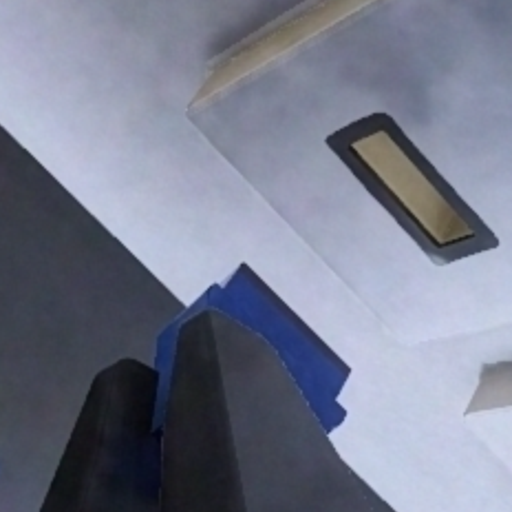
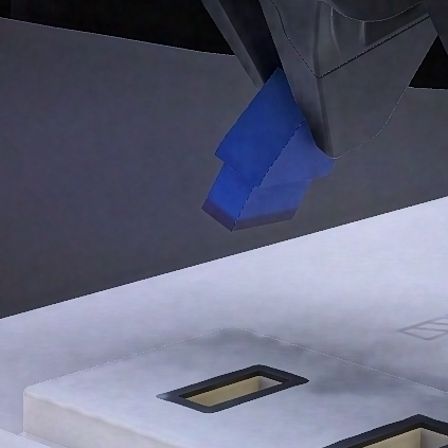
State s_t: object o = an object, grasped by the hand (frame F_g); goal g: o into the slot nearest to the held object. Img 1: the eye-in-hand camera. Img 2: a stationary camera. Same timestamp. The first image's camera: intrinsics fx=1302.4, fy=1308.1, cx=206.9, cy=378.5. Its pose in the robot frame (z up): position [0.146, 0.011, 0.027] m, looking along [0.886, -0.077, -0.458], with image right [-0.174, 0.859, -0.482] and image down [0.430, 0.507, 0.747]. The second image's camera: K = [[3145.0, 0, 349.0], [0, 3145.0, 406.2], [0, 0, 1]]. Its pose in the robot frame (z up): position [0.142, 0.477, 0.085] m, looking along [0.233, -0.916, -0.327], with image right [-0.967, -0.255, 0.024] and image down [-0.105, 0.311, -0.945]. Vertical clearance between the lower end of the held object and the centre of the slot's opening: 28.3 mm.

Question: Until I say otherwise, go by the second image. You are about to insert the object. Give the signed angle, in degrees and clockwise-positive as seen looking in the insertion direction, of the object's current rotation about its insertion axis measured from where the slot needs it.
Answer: -9.7°
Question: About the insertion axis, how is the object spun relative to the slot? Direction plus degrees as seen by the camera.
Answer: CCW 9.7°
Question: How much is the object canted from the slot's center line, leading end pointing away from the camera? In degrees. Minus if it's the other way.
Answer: 8.6
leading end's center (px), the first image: (280, 330)
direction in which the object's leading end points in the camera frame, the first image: [0.35, -0.50, 0.79]
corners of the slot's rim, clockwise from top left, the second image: (176, 396), (259, 369), (292, 380), (208, 407)
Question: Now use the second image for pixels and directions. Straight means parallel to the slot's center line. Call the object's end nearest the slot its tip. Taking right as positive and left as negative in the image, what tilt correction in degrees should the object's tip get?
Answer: 24.0°
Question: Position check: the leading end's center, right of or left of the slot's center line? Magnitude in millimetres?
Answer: right, 1.7 mm
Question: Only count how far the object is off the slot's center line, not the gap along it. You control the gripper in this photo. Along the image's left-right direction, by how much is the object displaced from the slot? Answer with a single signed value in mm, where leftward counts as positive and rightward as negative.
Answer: -1.7 mm
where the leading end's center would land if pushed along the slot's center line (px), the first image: (379, 171)
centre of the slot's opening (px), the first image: (411, 191)
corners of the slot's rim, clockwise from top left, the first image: (344, 146), (383, 129), (477, 236), (437, 249)
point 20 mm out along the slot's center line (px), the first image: (344, 302)
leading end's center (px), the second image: (247, 214)
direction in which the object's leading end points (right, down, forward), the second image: [-0.43, 0.80, 0.41]
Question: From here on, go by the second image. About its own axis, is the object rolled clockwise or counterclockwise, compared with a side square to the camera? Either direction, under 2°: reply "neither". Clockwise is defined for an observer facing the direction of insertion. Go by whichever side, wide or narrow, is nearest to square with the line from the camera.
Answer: clockwise
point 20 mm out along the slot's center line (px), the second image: (235, 271)
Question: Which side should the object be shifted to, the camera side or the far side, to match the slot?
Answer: The camera side, 4.5 mm.
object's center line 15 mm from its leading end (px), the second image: (286, 136)
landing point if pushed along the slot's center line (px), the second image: (244, 379)
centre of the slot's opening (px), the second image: (234, 388)
